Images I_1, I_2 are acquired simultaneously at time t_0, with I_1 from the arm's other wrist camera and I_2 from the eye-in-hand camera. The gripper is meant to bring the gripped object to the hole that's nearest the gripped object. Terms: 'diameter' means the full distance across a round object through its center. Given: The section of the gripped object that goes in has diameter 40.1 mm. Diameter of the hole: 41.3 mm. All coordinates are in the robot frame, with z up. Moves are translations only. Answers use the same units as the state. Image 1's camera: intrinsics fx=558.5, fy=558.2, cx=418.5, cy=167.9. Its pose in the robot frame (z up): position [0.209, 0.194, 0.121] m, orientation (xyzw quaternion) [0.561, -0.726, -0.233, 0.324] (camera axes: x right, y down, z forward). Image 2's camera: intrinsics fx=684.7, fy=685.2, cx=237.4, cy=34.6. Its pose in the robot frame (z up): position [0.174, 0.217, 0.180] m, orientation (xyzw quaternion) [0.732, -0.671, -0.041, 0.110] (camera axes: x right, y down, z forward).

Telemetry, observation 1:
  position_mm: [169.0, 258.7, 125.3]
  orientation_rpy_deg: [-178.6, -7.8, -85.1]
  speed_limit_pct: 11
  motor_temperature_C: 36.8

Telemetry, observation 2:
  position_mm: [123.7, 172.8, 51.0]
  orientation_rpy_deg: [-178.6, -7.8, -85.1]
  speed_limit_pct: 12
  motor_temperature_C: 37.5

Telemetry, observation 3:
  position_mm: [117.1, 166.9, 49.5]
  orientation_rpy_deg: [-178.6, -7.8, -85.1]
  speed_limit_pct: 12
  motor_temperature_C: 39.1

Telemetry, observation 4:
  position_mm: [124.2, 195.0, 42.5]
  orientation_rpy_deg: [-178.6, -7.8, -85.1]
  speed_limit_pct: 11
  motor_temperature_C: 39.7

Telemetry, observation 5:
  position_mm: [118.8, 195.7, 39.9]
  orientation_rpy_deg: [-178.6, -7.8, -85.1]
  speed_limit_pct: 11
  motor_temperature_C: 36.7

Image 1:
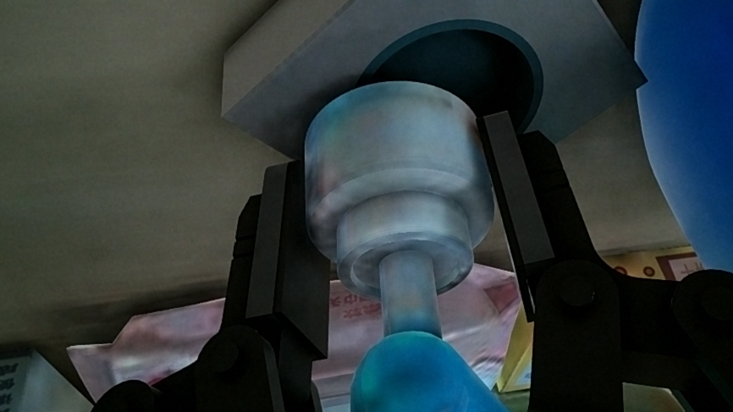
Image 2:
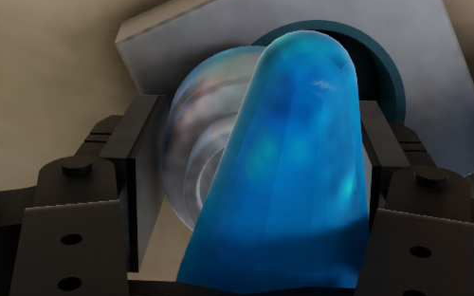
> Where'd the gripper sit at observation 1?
[169.0, 258.7, 125.3]

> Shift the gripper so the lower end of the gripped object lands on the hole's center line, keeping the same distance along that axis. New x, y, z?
[121.7, 181.2, 39.9]
